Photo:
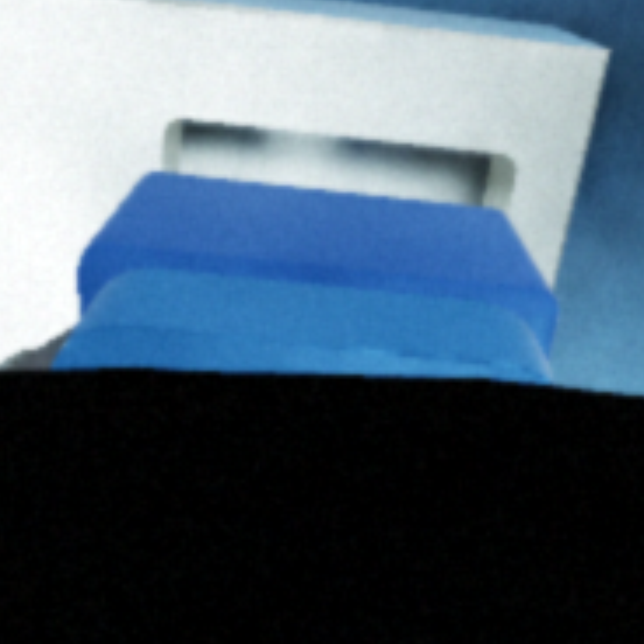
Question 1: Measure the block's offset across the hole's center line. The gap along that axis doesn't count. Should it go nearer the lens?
Yes
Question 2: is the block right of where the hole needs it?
no
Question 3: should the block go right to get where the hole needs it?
yes
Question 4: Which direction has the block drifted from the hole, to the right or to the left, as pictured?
It has drifted to the left.
